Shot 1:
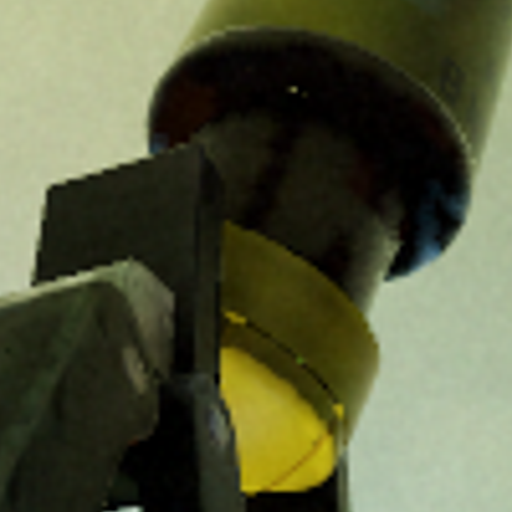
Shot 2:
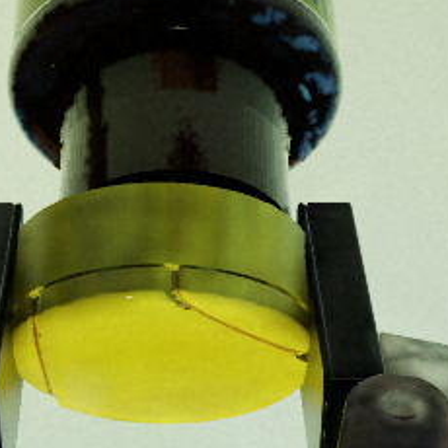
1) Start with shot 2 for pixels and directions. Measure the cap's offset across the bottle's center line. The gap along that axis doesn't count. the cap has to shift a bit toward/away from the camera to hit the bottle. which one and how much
away, 1.1 mm
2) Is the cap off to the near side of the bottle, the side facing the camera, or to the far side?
near
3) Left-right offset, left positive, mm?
1.7 mm
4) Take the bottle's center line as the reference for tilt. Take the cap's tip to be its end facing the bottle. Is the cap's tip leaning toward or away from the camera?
It's leaning toward the camera.
